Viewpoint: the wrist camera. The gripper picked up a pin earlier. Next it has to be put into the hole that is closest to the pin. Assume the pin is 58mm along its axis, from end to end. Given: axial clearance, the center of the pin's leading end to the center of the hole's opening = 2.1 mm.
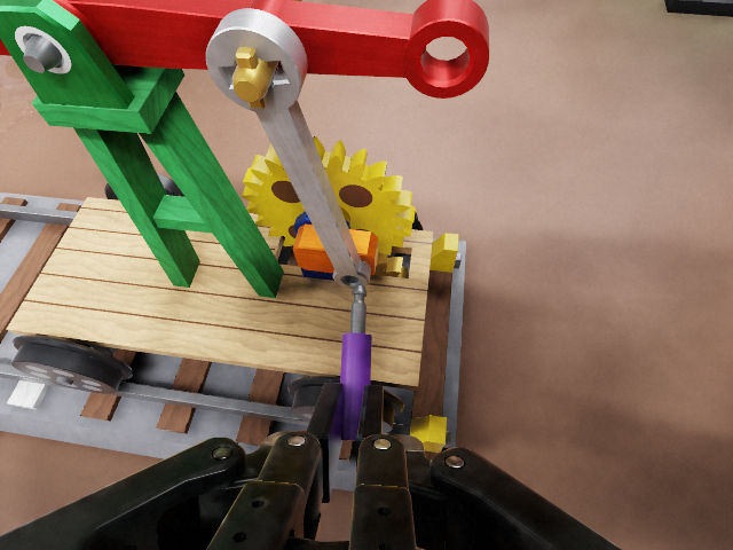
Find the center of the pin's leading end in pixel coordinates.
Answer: [359, 286]

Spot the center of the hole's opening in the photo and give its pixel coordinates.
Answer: [350, 280]

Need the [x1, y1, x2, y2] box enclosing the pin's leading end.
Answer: [353, 284, 366, 288]

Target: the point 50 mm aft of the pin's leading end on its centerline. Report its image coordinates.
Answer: [353, 417]

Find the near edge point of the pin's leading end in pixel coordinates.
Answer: [360, 284]

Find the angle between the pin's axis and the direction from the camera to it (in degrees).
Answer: 73.2 degrees

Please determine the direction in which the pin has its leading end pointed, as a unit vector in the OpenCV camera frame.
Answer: [0.04, -0.95, 0.31]

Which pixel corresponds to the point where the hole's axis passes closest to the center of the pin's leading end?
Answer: [349, 285]

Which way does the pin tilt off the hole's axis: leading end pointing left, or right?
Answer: Left

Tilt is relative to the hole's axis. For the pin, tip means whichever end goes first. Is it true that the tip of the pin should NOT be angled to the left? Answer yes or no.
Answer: yes

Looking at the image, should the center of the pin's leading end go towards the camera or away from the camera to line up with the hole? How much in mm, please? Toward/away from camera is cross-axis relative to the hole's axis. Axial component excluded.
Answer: Away, 0.5 mm

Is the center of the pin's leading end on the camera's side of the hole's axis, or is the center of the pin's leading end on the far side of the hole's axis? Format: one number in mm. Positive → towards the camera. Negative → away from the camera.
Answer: 0.5

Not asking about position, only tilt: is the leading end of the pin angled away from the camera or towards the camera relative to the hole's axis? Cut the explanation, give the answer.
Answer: Towards

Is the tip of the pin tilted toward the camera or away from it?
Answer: toward
